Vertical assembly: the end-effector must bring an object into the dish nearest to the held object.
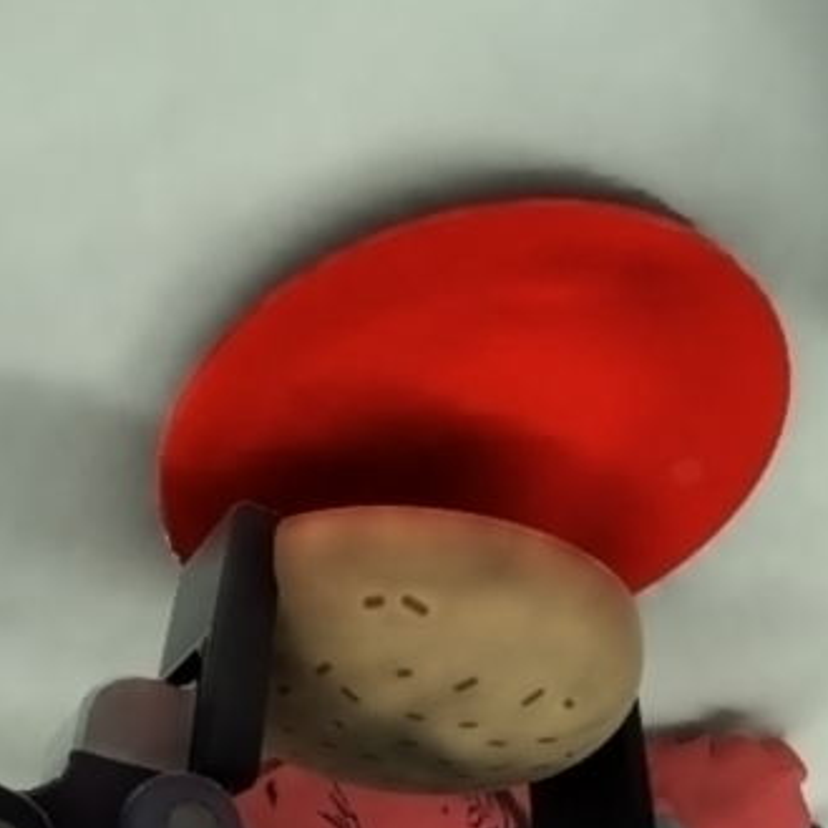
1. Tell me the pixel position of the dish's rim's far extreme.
(512, 632)

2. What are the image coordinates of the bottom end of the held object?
(418, 622)

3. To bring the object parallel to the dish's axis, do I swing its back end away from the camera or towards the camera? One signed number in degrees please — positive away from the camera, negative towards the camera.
-1.8

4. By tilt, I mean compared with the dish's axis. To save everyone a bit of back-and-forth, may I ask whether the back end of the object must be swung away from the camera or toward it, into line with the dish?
Toward

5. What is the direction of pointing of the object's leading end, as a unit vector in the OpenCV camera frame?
[0.15, -0.80, 0.58]

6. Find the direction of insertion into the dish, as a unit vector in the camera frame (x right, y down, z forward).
[-0.08, -0.75, 0.66]

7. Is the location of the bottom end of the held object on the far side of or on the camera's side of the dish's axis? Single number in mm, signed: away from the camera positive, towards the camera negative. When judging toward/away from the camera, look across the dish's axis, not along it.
9.6

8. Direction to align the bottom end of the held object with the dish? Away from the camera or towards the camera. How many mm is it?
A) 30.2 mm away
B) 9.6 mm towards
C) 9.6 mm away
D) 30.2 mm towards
B

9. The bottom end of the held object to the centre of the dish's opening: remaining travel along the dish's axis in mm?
11.7 mm

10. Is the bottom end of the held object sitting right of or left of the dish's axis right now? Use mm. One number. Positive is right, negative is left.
-15.5

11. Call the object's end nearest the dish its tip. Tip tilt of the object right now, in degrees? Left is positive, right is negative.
-14.3°

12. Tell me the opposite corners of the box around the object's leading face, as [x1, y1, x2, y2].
[207, 499, 634, 698]

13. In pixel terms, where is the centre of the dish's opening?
(494, 503)

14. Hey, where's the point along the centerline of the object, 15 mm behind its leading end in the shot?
(409, 713)
